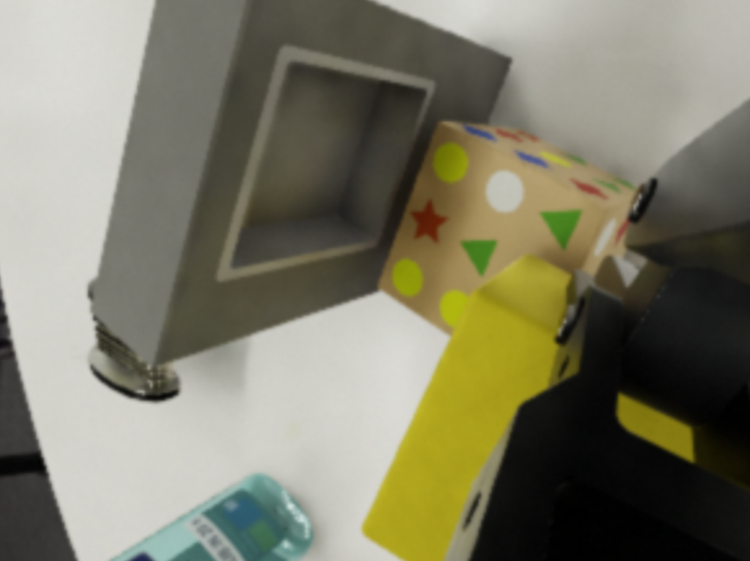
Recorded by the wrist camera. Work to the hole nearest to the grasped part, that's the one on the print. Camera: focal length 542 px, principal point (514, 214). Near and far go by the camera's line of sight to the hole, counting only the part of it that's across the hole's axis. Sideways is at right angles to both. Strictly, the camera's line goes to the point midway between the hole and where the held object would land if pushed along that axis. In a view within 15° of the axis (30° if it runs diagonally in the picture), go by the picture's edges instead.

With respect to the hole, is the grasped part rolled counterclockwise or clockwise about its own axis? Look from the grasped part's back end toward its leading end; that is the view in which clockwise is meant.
clockwise
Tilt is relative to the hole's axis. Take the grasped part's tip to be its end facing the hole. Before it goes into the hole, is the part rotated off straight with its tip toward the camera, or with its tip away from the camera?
It's rotated with its tip toward the camera.
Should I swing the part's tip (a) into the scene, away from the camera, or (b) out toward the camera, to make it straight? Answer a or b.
a
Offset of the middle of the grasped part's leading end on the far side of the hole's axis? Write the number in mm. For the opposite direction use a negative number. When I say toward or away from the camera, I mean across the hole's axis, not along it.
-2.4
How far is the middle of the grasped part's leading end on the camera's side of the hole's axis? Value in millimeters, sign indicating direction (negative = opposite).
2.4
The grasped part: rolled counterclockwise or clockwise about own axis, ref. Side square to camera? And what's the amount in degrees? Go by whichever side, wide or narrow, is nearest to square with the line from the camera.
counterclockwise, 24.7°
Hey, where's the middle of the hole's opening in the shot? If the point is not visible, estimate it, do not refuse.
(340, 169)
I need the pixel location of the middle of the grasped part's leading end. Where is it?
(456, 367)
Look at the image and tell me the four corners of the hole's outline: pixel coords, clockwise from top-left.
(288, 59), (428, 89), (373, 240), (228, 269)
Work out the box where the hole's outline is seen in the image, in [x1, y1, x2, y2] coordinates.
[228, 59, 428, 269]
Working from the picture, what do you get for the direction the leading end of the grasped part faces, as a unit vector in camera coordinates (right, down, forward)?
[-0.88, -0.44, 0.16]
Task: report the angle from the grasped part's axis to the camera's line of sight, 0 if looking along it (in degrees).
83.0°
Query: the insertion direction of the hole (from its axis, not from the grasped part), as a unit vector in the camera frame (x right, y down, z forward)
[-0.83, -0.46, 0.33]
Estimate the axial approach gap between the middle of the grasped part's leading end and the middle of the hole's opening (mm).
56.1 mm
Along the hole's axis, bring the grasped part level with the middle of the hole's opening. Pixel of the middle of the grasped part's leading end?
(278, 243)
